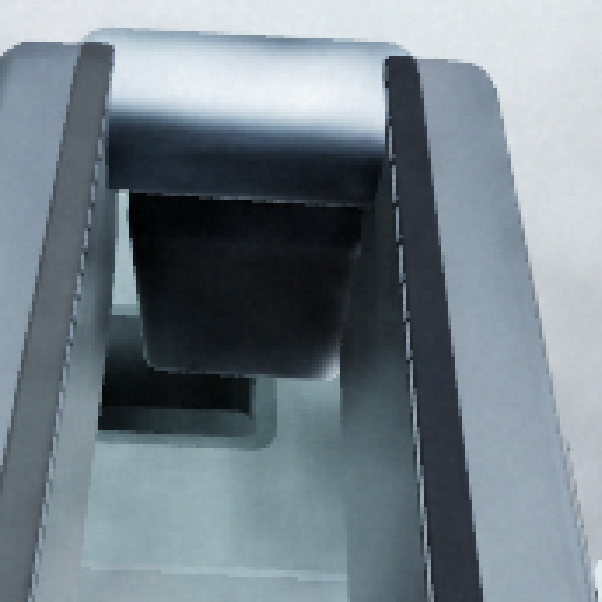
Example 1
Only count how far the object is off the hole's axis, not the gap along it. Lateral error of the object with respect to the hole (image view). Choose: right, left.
Right
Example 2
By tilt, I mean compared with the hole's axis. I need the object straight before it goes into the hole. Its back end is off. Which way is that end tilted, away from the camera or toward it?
Toward the camera.
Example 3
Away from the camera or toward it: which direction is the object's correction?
Away from the camera.
